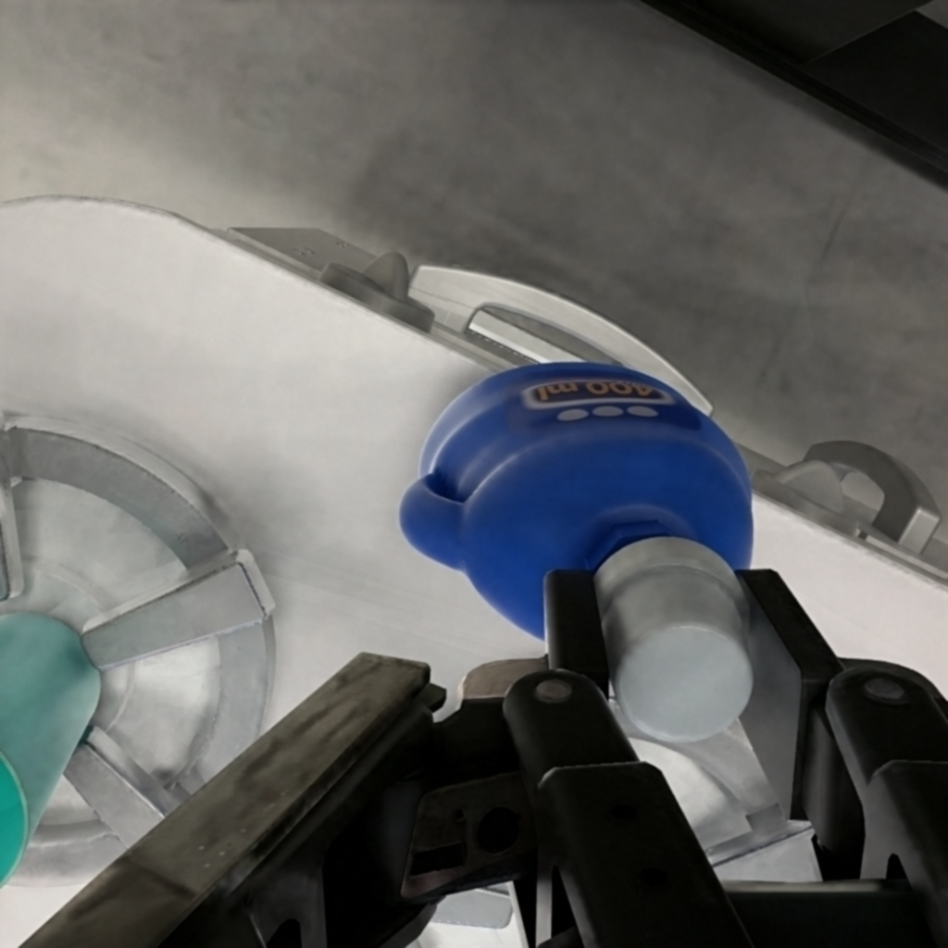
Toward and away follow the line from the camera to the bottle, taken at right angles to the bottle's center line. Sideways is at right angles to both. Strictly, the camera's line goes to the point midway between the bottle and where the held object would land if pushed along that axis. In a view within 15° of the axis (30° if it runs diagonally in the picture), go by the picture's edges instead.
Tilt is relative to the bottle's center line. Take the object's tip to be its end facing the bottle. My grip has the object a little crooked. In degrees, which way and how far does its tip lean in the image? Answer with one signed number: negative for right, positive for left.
-7°

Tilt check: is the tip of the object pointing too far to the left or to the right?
right

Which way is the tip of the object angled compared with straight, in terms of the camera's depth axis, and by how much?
Toward the camera, 3°

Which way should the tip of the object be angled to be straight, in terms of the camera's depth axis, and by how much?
Away from the camera, 3°
